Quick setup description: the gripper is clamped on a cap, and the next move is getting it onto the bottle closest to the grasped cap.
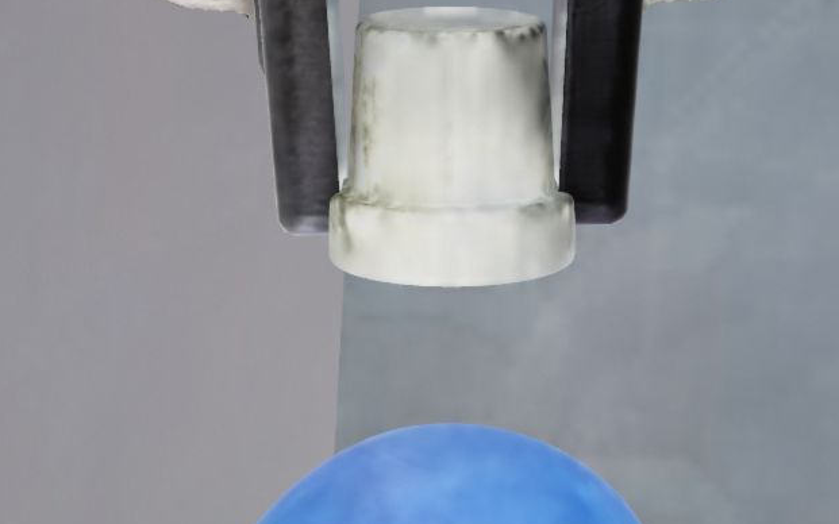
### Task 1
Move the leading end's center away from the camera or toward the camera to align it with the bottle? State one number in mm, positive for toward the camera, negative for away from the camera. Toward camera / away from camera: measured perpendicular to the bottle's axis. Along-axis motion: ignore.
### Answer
-7.1

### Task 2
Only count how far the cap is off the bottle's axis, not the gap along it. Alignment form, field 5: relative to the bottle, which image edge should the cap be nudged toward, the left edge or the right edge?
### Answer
Right edge

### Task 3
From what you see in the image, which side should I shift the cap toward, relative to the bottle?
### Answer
The right
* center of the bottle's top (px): (448, 436)
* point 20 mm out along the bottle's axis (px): (459, 258)
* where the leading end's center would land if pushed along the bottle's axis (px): (440, 456)
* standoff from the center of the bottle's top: 21.8 mm
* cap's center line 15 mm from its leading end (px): (451, 115)
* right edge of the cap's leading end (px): (574, 258)
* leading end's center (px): (452, 258)

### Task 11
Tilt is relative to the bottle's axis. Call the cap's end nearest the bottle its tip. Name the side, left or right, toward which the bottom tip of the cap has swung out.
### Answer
right

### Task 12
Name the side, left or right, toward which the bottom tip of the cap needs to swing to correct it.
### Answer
left
